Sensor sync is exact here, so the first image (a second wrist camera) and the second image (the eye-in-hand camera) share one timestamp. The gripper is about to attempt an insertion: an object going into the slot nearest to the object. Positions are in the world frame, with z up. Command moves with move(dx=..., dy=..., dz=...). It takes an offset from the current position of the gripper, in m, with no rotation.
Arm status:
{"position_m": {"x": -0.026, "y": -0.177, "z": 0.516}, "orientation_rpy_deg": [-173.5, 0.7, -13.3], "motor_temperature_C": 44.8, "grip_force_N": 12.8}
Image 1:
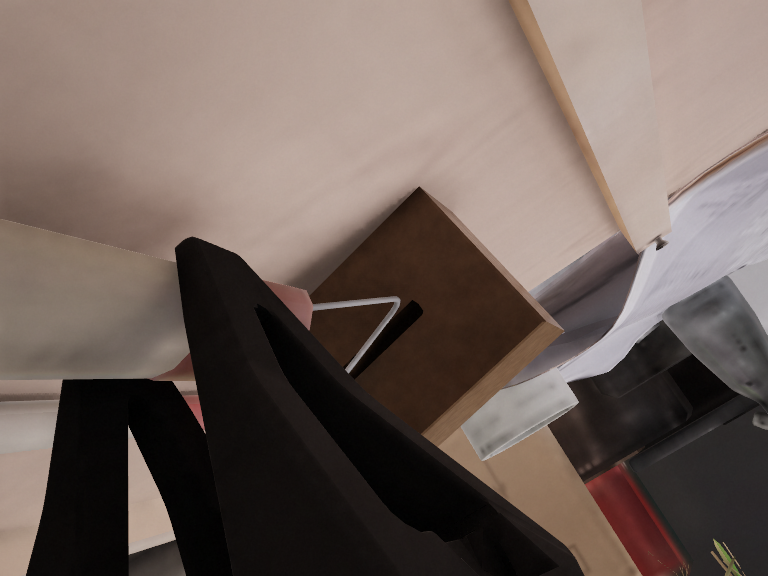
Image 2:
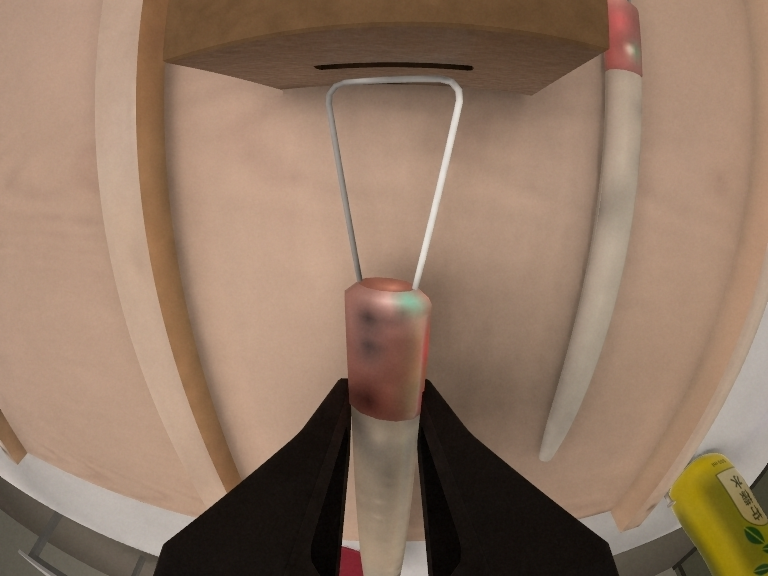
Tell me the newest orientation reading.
[-173.5, 0.7, -13.3]
